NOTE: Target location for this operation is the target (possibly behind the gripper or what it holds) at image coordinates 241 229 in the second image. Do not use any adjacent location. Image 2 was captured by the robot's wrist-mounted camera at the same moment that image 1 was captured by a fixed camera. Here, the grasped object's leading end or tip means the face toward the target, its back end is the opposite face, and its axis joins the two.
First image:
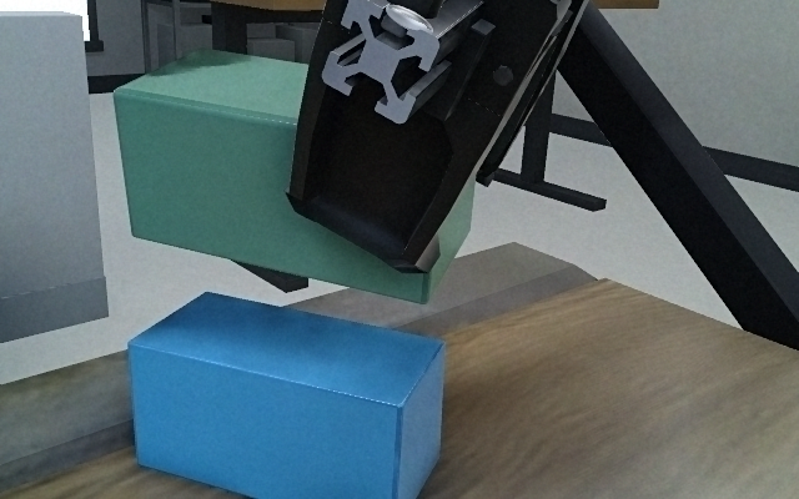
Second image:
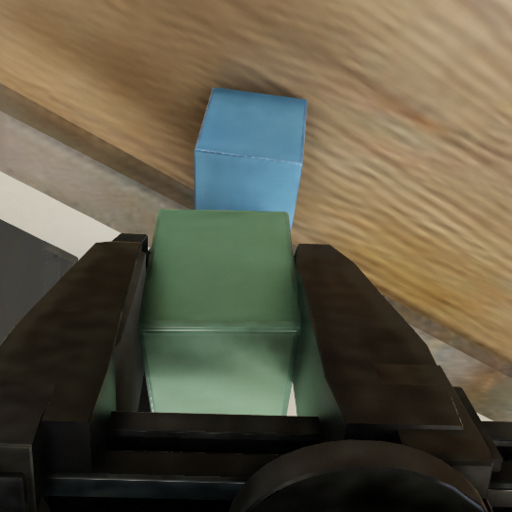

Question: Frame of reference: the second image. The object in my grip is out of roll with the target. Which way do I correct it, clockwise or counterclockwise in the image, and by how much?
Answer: Clockwise, by 2°.
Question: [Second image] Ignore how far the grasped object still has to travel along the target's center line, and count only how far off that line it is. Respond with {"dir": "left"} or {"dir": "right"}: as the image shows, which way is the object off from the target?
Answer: {"dir": "left"}
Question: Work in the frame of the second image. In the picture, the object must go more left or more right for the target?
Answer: More right
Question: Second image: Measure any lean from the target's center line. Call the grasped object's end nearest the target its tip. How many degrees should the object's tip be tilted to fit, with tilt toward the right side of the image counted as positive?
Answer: 9°
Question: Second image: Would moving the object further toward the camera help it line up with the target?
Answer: No
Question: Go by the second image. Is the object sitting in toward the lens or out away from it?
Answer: in
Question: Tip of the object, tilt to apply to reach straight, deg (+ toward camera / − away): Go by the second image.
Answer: 4°
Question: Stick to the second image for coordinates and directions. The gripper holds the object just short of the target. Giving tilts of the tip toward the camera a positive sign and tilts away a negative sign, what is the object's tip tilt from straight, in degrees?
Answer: -4°
